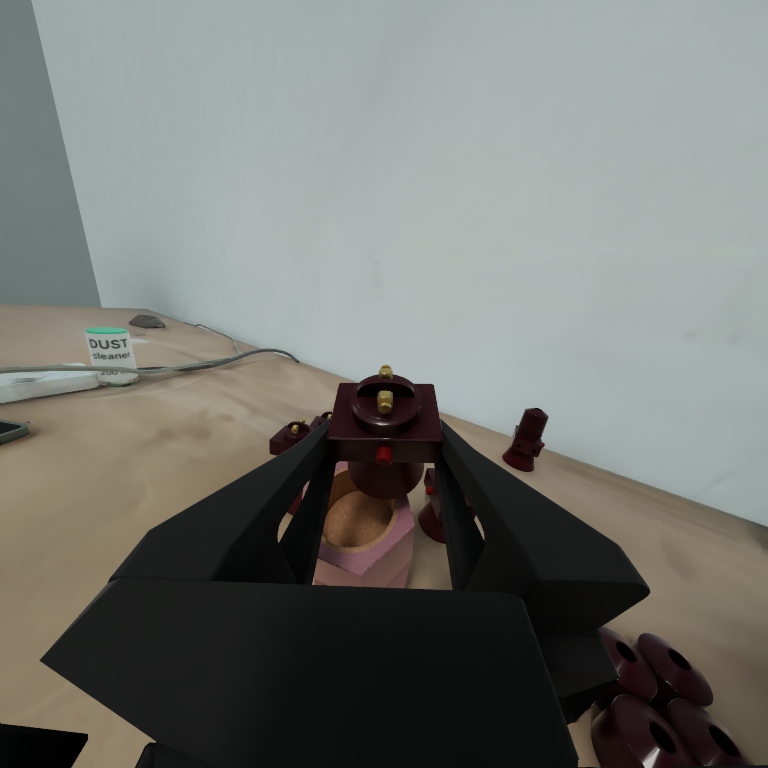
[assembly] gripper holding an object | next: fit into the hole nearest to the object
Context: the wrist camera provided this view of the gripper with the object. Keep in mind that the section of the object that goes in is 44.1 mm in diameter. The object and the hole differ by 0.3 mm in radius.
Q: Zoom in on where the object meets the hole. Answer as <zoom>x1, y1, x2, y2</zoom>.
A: <zoom>230, 310, 500, 580</zoom>
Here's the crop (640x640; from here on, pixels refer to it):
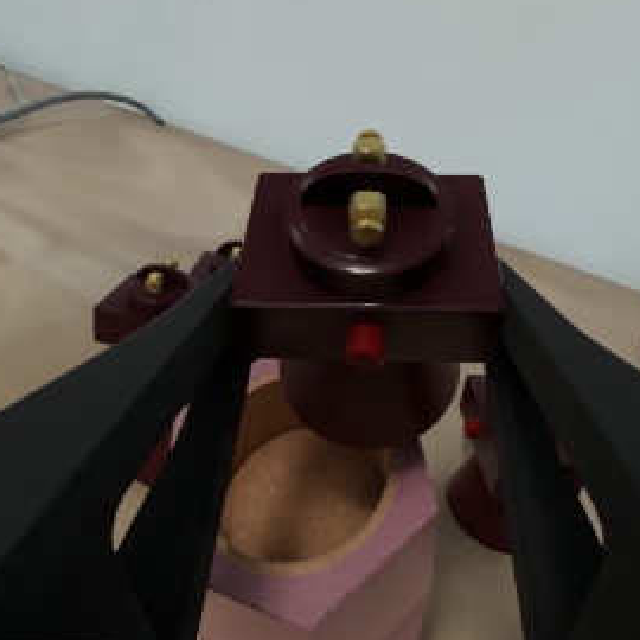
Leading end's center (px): [369, 357]
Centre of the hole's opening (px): [296, 456]
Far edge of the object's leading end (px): [356, 283]
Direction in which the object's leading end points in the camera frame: [0.01, 0.72, 0.69]
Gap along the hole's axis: 15.7 mm
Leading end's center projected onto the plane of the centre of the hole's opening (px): [371, 394]
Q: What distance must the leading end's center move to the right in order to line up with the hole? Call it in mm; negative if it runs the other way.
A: -20.3
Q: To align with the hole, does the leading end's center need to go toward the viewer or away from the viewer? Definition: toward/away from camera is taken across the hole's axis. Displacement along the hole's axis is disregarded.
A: Toward
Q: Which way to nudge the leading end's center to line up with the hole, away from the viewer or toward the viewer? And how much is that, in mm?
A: Toward, 13.1 mm
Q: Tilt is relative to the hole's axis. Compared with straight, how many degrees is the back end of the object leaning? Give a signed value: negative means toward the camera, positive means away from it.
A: -7.9°
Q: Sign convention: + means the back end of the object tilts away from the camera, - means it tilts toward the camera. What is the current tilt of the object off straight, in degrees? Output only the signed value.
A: -7.9
